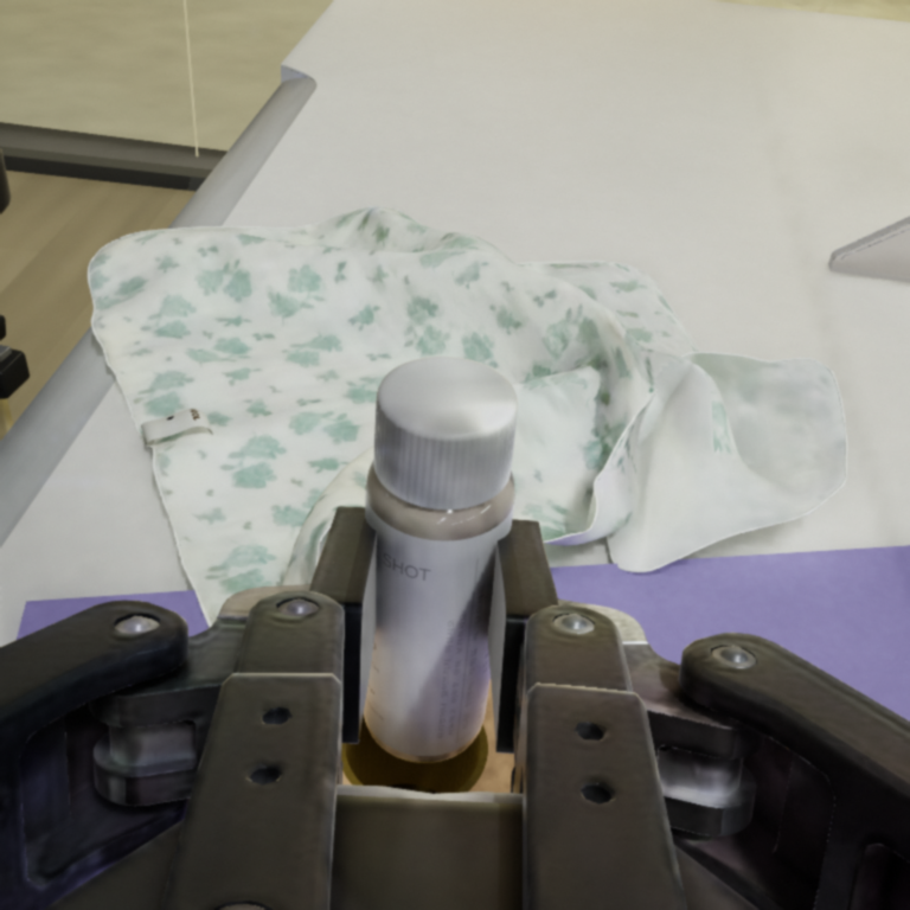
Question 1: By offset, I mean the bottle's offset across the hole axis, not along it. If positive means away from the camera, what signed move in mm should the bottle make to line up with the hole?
-3 mm
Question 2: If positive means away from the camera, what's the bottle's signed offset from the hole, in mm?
+3 mm
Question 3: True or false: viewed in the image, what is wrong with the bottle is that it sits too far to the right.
True
